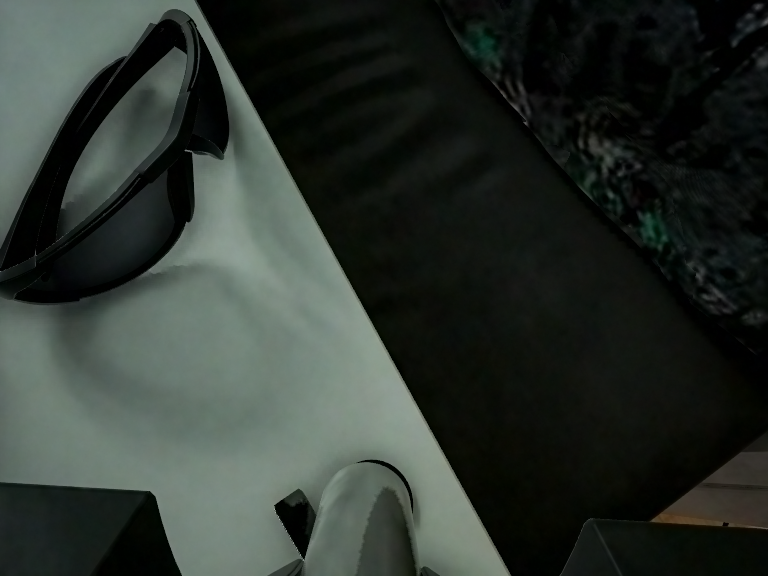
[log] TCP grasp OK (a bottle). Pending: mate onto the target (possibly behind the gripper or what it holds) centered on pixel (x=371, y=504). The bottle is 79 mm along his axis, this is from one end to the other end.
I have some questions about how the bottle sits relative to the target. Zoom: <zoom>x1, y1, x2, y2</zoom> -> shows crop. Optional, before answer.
<zoom>260, 350, 470, 560</zoom>
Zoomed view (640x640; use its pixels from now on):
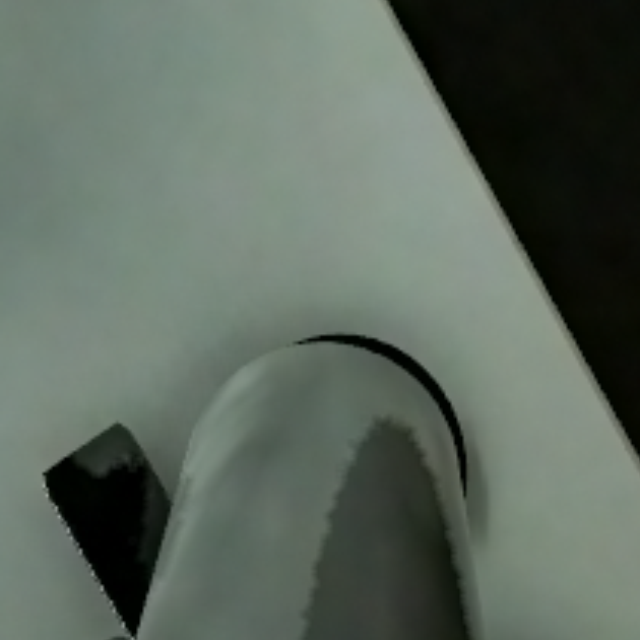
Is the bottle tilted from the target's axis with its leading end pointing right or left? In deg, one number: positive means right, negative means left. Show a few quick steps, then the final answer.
Leading end at (321, 480)
30 mm back along its center line: (314, 607)
If it were straight, that would be at (376, 503)
The difference has a component of 57.0 px left
At about 10.0 px/mm, that's 57.0 / 10.0 = 5.7 mm
Its rear end leans asin(5.7 / 30) = 11° that way, so its leading end points right
=> 11
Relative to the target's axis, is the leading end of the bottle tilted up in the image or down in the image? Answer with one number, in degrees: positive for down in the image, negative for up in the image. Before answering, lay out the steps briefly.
Leading end at (321, 480)
30 mm back along its center line: (314, 607)
If it were straight, that would be at (376, 503)
The difference has a component of 105.3 px down in the image
At about 11.2 px/mm, that's 105.3 / 11.2 = 9.4 mm
Its rear end leans asin(9.4 / 30) = 18° that way, so its leading end points up in the image
=> -18
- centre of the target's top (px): (340, 472)
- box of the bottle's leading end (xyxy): [183, 342, 459, 618]
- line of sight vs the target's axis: 12°
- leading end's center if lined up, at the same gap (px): (361, 480)
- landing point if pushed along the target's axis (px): (302, 472)
